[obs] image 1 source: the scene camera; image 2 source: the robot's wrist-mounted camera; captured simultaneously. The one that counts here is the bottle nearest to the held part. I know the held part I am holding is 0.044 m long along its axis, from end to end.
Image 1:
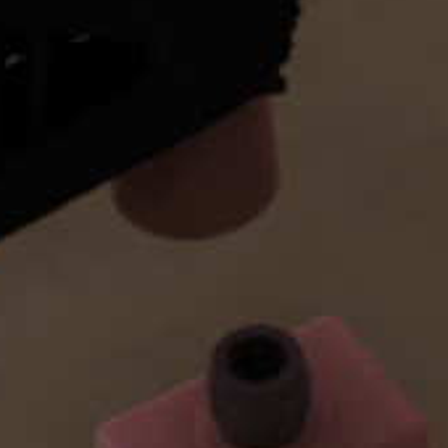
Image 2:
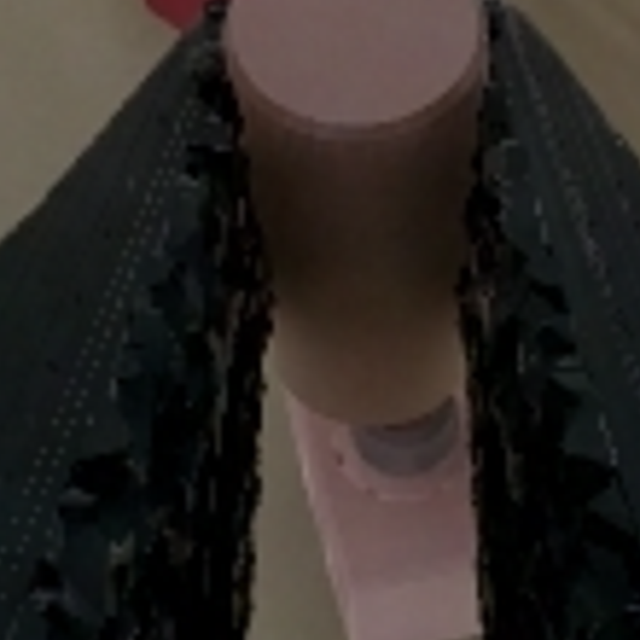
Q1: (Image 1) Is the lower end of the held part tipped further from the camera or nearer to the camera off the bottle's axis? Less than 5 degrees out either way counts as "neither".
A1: neither
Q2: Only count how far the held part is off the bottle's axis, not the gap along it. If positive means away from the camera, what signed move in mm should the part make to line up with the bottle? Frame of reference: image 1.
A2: -1.5 mm
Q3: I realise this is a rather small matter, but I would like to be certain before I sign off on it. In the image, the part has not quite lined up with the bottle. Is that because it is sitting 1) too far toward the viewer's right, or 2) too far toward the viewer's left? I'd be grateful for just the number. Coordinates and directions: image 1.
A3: 2
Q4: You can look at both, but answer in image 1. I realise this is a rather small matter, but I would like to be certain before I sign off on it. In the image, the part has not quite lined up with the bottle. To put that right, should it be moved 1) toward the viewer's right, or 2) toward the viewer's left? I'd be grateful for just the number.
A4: 1
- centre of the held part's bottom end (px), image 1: [195, 178]
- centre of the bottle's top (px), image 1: [257, 358]
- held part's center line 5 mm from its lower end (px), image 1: [190, 142]
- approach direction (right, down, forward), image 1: [0.03, 0.69, 0.72]
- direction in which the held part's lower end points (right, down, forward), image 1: [0.05, 0.68, 0.73]
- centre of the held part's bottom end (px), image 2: [371, 332]
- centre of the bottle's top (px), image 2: [403, 402]
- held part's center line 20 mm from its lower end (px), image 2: [365, 220]
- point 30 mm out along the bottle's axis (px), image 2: [400, 268]
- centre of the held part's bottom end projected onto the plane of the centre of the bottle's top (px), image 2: [378, 441]
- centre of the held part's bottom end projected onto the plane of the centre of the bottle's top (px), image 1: [212, 352]
